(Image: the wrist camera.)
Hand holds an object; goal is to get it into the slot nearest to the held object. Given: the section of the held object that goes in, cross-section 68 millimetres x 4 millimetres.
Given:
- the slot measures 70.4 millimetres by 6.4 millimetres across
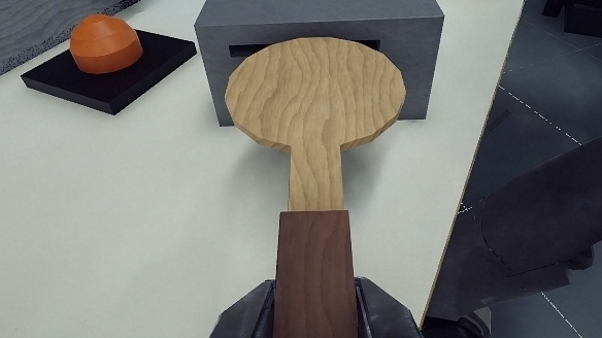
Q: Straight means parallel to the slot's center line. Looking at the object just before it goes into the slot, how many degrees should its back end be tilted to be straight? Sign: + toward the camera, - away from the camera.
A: +3°
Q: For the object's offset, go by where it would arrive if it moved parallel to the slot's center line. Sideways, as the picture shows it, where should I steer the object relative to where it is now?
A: Further left
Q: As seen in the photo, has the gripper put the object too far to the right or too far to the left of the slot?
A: It has put it too far to the right.
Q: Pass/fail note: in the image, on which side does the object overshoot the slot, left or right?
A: Right
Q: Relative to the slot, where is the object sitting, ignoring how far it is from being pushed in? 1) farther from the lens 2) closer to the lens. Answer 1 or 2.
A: 2
